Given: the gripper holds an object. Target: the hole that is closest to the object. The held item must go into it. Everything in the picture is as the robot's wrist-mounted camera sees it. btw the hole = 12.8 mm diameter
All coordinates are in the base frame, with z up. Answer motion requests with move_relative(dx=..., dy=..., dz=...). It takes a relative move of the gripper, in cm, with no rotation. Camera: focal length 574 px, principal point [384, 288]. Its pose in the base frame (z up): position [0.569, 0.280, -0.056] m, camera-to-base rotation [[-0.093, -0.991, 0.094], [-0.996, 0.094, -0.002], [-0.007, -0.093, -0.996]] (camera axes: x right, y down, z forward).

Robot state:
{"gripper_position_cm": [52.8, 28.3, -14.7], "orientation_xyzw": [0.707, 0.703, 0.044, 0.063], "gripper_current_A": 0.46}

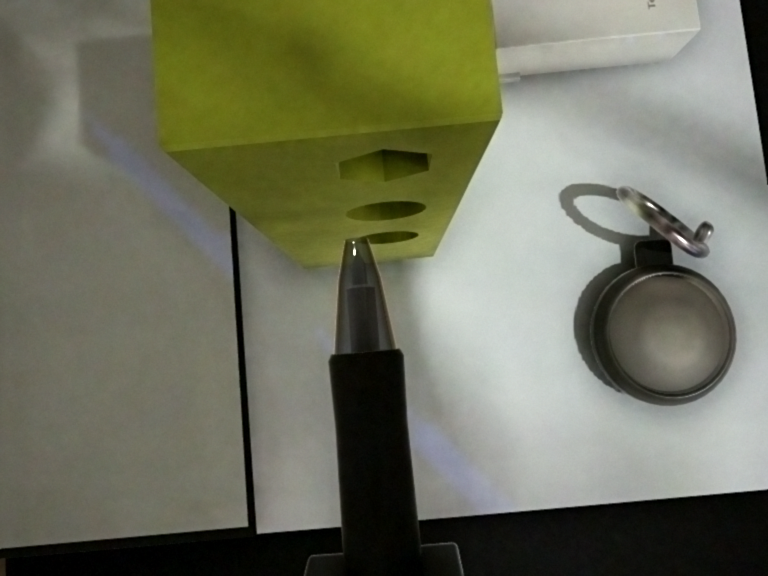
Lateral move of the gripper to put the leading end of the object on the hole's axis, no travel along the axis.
move_relative(dx=0.0, dy=-0.5, dz=-0.4)
